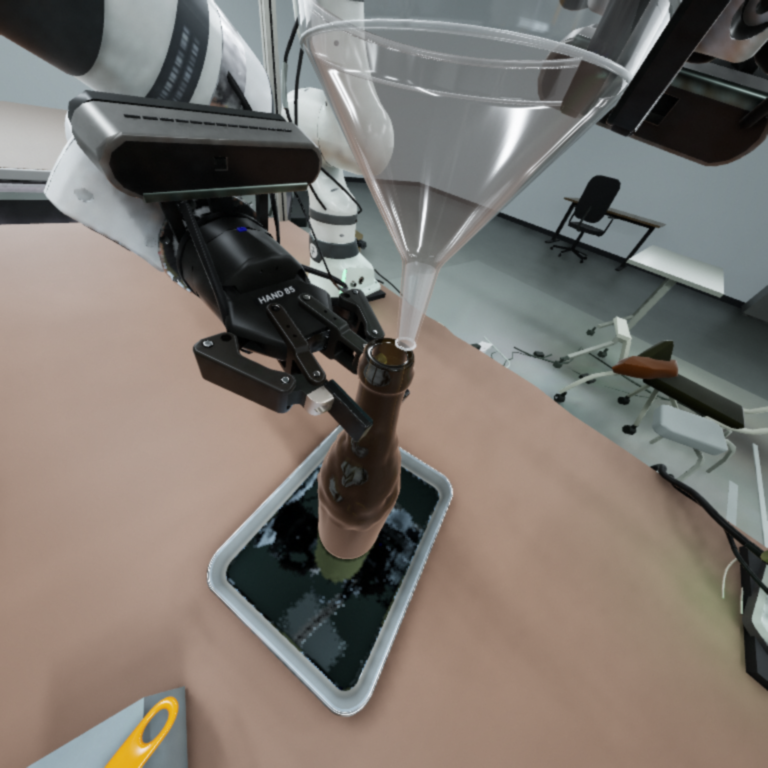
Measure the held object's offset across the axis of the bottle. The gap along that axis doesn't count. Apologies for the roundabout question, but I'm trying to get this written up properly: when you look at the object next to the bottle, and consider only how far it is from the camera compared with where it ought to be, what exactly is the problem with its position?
It's too far from the camera
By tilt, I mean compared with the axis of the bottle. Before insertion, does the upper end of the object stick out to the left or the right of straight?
left
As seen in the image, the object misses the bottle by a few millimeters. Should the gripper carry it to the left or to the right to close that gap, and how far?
To the left, 7.1 mm
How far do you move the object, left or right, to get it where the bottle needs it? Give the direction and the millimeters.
7.1 mm left
